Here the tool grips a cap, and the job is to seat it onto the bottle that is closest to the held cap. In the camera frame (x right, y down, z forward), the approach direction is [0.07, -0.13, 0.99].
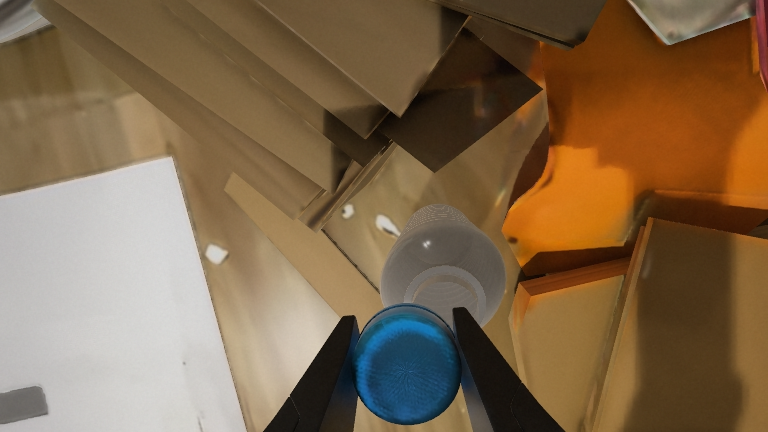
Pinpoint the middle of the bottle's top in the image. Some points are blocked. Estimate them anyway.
(445, 314)
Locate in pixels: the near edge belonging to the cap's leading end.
(402, 302)
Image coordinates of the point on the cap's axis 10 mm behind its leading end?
(406, 364)
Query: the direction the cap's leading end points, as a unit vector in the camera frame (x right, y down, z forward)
[0.07, 0.03, 1.00]
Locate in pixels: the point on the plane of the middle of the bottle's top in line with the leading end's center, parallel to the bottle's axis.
(408, 316)
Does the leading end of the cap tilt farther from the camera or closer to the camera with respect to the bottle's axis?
farther
